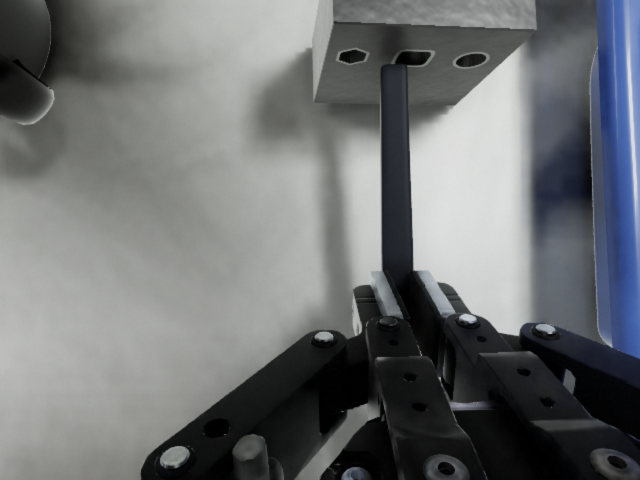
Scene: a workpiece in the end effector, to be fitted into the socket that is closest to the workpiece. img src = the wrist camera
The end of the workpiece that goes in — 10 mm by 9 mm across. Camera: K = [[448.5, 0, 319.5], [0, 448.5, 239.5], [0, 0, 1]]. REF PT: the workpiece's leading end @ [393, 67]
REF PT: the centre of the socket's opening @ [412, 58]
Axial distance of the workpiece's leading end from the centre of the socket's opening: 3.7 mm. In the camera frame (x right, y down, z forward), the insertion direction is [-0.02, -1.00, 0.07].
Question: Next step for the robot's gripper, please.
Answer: Swing the workpiece's tail end 5° toward the viewer, pivoting on its leading end. Twist it 9° clockwise, as seen from its tail end. Move the workpiece 7 mm to the right and 2 mm away from the viewer. Then slide it straight in.
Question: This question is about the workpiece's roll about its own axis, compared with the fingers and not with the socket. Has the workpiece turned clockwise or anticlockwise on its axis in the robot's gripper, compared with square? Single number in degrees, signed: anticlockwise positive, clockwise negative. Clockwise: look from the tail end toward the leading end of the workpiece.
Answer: 4
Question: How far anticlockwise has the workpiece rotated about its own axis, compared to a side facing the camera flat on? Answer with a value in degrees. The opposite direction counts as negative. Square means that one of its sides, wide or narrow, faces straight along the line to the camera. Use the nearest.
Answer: -7
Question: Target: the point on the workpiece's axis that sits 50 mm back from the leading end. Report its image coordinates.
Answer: [396, 202]
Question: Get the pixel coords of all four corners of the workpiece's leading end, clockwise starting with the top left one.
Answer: [381, 63], [408, 62], [405, 71], [379, 72]
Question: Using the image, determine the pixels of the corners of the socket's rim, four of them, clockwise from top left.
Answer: [401, 50], [433, 52], [423, 65], [393, 64]
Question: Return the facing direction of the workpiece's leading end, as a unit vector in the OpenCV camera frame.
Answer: [-0.02, -1.00, -0.01]
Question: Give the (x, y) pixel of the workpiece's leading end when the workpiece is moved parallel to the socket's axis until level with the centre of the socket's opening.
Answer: [393, 58]
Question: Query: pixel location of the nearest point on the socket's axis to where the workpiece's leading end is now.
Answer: [413, 68]
